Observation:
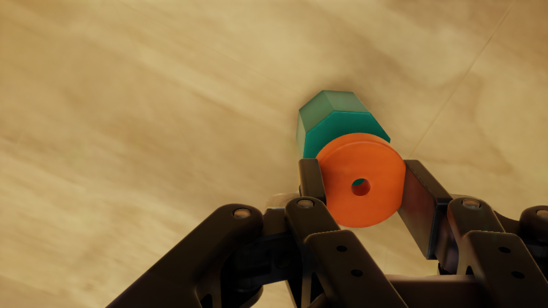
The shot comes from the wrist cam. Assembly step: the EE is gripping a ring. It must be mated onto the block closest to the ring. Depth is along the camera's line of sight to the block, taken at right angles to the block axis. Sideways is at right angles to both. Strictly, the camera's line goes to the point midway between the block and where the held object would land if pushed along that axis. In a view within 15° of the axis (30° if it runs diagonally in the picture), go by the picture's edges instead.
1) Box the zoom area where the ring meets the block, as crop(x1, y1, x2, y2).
crop(270, 80, 430, 240)
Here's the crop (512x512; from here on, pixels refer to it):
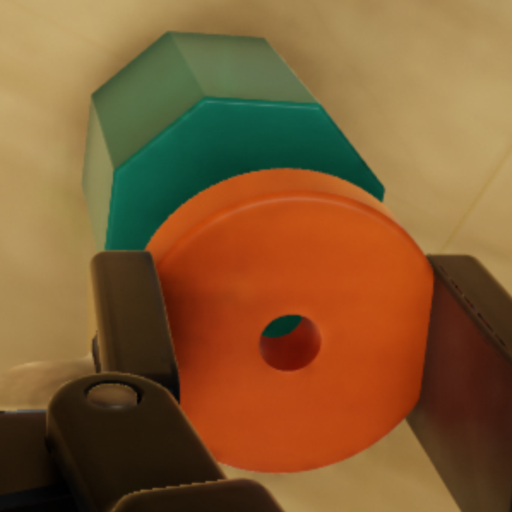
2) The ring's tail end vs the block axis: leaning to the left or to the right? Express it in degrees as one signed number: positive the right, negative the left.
-1
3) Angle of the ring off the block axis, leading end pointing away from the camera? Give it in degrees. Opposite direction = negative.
2
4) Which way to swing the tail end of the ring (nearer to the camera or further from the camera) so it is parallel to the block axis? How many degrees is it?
2° further
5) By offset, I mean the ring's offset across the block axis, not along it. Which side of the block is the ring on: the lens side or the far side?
the far side
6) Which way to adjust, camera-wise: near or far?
Near.
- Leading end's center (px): [273, 306]
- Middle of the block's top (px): [242, 233]
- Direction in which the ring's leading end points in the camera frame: [-0.01, -0.35, 0.94]
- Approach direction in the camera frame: [-0.03, -0.37, 0.93]
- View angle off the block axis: 24°
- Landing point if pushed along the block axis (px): [247, 252]
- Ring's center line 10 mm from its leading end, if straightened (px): [291, 342]
